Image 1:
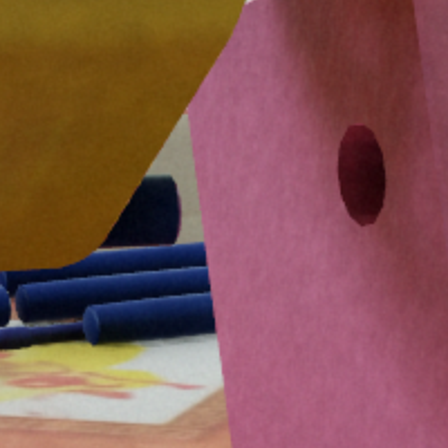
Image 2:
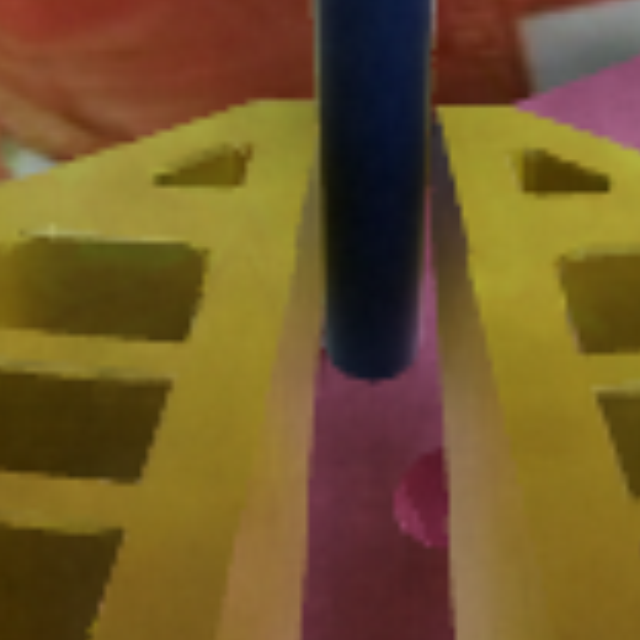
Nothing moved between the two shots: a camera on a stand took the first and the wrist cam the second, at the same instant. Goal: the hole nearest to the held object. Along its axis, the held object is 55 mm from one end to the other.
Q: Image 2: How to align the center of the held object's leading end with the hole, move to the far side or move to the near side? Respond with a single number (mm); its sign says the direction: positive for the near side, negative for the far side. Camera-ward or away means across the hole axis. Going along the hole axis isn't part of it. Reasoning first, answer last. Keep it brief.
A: Image 2: leading end at [372, 347], hole at [457, 495]
Image 1: leading end at [176, 209], hole at [361, 174]
Let g be the gap along the axis, d the offset away from image 2's camera, and s the offset to the right in image 2
s ≈ -2.1 mm
In image 2 it looks 12.6 mm out along the axis: 0.5 g + 0.86 d + 0.01 s = 12.6
In image 1 it looks 18.0 mm out along the axis: 0.89 g - 0.05 d + 0.46 s = 18.0
Solving: g = 21.4 mm, d = 2.2 mm
So: +2.2
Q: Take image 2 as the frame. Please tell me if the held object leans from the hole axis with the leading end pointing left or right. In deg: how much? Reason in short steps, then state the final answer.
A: Leading end at [372, 347]
30 mm back along its center line: [373, 62]
If it were straight, that would be at [269, 66]
The difference has a component of 99.5 px right
At about 16.81 px/mm, that's 99.5 / 16.81 = 5.9 mm
Its rear end leans asin(5.9 / 30) = 11° that way, so its leading end points left
So: left, 11°
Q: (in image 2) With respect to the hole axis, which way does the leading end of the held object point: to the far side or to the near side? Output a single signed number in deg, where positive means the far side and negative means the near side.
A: +4
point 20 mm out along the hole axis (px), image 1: [178, 189]
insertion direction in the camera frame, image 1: [0.85, -0.10, 0.51]
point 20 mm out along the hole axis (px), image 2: [411, 370]
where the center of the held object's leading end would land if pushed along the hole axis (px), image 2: [426, 483]
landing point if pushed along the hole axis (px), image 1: [373, 192]
